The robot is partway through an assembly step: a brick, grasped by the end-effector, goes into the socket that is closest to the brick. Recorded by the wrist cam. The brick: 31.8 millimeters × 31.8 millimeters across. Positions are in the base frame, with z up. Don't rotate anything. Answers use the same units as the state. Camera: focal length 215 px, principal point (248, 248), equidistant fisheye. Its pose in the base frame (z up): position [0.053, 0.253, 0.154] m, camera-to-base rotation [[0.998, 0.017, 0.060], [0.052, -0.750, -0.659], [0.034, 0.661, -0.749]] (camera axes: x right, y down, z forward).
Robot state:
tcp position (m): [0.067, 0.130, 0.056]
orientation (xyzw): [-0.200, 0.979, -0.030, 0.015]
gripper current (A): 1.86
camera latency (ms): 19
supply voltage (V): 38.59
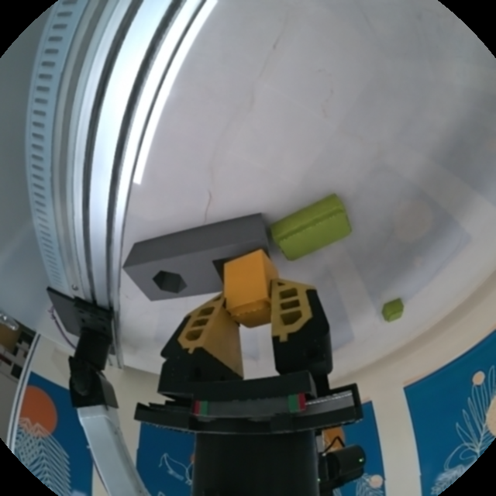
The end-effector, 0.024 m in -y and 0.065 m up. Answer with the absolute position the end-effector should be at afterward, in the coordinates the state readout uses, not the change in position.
[0.067, 0.106, 0.121]
